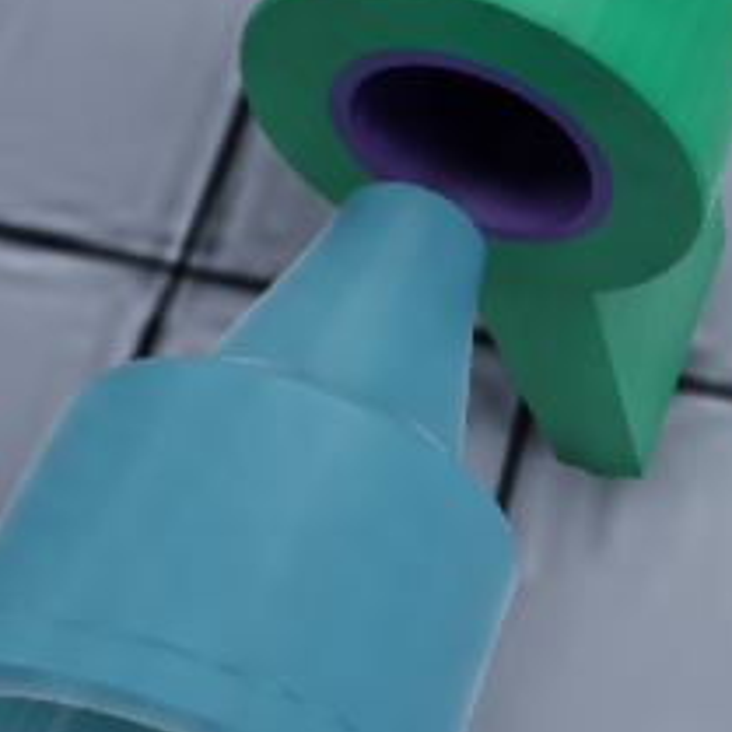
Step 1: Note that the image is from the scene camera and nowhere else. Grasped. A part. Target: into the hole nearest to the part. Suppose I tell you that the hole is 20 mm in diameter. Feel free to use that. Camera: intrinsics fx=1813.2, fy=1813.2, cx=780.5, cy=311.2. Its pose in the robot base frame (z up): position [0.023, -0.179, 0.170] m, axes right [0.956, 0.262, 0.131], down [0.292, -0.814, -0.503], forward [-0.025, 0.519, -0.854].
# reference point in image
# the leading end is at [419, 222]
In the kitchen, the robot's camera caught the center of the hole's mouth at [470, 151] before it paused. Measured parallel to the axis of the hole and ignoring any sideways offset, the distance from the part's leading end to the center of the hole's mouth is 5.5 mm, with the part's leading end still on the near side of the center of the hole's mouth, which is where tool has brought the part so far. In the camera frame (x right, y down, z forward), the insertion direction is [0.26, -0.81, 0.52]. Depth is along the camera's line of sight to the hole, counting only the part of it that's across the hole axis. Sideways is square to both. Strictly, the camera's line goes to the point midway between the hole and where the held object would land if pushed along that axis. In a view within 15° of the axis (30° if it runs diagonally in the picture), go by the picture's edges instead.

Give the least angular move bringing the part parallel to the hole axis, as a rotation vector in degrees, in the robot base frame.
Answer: [3, 0, -1]
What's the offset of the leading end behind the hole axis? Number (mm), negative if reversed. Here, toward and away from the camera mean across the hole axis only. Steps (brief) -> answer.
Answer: Leading end at [419, 222], hole at [470, 151]
Gap along the axis ≈ 5.5 mm
Pushed straight in, it lands at [444, 168]
Its miss has a component of 25.8 px away from the viewer
Scale that way ≈ 6.71 px/mm
Offset = 25.8 / 6.71 = 3.8 mm
Answer: 3.8
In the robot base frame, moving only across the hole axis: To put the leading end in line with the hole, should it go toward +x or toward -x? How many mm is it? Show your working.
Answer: Move to the right ≈ 1.3 mm, along [0.97, 0.00, -0.25]
Move away from the viewer ≈ -3.9 mm, along [-0.25, 0.00, -0.97]
x: 1.3 × 0.97 + -3.9 × -0.25 = 2.2 mm
Answer: +x, 2.2 mm
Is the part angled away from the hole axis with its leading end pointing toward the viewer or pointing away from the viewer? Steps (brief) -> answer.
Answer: If it were straight, the part would be seen about 60° from end-on
It's seen about 57° from end-on
Its tail end leans 60 - 57 = 3° toward the viewer, so its leading end points away from the viewer
Answer: Away
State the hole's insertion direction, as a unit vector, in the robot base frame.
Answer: [0.00, 1.00, 0.00]
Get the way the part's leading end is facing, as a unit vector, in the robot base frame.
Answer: [-0.02, 1.00, -0.06]
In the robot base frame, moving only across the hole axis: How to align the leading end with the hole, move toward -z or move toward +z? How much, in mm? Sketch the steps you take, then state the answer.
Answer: Move to the right ≈ 1.3 mm, along [0.97, 0.00, -0.25]
Move away from the viewer ≈ -3.9 mm, along [-0.25, 0.00, -0.97]
z: 1.3 × -0.25 + -3.9 × -0.97 = 3.5 mm
Answer: +z, 3.5 mm
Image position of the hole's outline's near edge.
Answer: [501, 85]
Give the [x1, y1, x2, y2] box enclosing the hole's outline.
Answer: [349, 65, 592, 230]
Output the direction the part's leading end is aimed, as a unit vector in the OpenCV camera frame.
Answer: [0.23, -0.79, 0.57]
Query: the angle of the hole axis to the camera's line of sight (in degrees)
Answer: 58°
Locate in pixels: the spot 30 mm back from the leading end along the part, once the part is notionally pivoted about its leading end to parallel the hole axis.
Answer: [261, 562]
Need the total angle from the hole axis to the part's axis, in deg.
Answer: 3°
